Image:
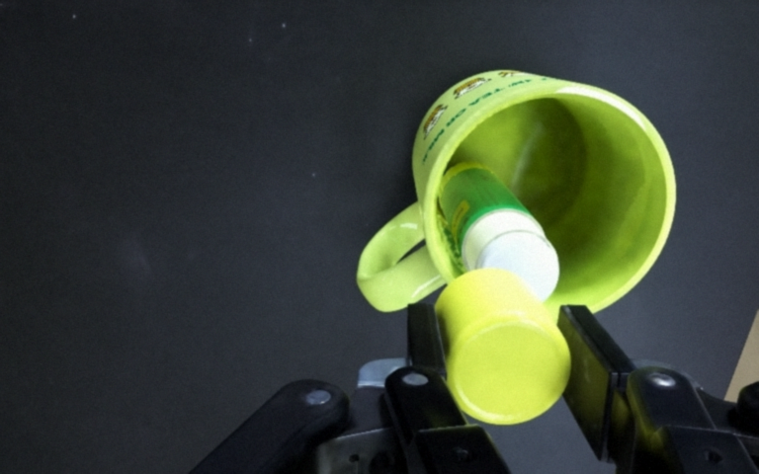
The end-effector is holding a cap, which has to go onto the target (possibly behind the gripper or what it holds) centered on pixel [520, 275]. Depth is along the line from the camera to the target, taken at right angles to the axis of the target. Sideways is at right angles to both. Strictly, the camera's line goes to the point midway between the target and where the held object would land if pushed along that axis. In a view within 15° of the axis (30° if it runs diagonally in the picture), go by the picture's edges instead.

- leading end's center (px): (487, 319)
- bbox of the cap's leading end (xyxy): [432, 267, 542, 368]
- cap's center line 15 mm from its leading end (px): (496, 343)
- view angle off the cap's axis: 26.2 deg
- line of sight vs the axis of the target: 24.9 deg
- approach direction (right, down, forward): [-0.01, -0.31, 0.95]
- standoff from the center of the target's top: 22.8 mm
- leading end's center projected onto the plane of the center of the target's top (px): (474, 287)
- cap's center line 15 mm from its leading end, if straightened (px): (496, 344)
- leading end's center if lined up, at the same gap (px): (538, 305)
